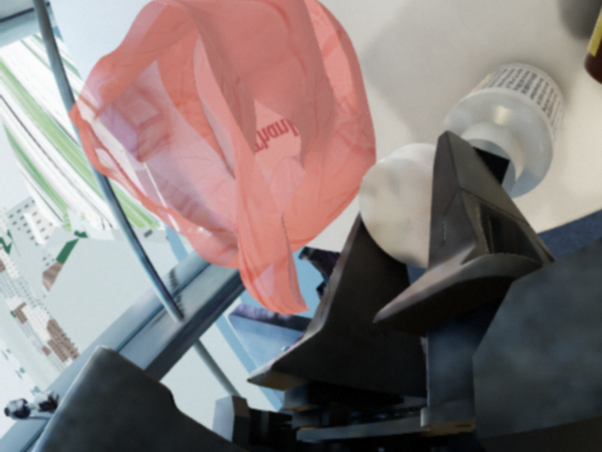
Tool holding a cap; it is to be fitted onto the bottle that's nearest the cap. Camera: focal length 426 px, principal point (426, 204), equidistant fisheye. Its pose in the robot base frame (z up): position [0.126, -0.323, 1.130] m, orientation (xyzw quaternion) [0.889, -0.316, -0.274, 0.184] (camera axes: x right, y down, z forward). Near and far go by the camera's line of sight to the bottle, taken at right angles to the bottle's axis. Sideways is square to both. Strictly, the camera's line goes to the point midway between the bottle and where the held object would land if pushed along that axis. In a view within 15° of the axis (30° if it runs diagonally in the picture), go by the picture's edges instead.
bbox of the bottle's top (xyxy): [447, 138, 515, 203]
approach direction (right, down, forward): [0.37, -0.50, 0.78]

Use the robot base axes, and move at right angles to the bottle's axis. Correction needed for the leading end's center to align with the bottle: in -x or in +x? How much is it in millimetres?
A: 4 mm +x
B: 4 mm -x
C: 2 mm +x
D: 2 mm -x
D
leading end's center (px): (429, 197)

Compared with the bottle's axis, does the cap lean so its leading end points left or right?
right

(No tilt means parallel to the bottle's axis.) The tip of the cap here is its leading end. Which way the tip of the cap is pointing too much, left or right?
It points too much to the right.

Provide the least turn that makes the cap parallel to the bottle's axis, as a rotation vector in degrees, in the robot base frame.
[6, 1, 0]

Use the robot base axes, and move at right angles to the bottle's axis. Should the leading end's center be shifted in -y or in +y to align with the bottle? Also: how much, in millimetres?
-y, 12 mm
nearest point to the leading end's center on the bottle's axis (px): (448, 225)
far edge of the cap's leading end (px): (406, 233)

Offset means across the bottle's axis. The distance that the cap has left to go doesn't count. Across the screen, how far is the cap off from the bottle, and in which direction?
11 mm to the left

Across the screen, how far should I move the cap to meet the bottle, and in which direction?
11 mm to the right
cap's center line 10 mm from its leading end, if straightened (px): (417, 212)

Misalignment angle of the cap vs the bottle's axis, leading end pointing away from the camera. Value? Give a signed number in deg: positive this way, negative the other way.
1.0

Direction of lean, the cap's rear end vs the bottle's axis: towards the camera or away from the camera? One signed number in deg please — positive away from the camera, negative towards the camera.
-1.0

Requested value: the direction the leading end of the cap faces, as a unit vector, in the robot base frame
[0.02, -0.11, -0.99]
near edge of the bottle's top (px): (499, 145)

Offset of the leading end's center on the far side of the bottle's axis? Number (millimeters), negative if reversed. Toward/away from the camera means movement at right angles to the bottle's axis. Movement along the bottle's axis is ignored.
-5

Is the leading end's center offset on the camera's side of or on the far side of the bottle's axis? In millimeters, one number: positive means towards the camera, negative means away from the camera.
5
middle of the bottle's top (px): (480, 172)
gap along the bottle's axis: 42 mm
